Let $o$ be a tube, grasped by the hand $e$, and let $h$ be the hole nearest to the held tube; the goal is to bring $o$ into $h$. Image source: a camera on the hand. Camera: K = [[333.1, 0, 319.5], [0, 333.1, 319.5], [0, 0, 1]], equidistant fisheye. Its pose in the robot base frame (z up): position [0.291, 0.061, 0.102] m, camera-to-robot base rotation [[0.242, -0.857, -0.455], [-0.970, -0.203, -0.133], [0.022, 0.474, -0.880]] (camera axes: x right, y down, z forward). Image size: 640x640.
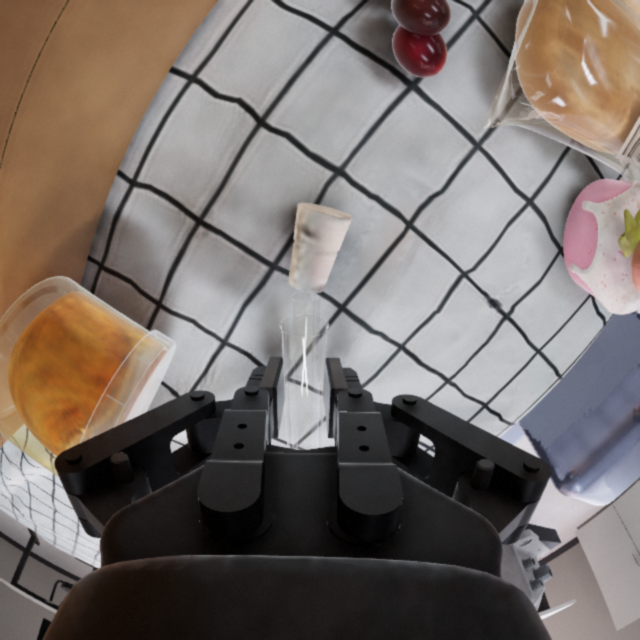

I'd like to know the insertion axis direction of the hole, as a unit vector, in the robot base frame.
[1.00, 0.00, -0.02]
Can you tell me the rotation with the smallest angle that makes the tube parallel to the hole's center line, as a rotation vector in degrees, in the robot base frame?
[0, 0, -13]
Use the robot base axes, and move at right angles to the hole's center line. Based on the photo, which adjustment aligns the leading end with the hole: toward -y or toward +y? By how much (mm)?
0 mm
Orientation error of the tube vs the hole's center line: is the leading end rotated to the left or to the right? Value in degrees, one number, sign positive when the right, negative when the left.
-13
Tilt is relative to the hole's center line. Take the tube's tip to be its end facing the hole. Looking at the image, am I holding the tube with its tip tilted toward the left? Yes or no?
Yes
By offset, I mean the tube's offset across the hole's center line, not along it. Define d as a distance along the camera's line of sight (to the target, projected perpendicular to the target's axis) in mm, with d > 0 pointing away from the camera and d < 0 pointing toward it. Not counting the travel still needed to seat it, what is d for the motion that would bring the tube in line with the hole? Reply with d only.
3
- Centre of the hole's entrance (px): x=305, y=285
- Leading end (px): x=304, y=296
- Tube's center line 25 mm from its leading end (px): x=304, y=349
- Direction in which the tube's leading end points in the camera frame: [0.02, -0.89, -0.45]
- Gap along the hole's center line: 4 mm
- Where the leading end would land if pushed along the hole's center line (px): x=306, y=288
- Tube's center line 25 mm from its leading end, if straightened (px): x=291, y=347
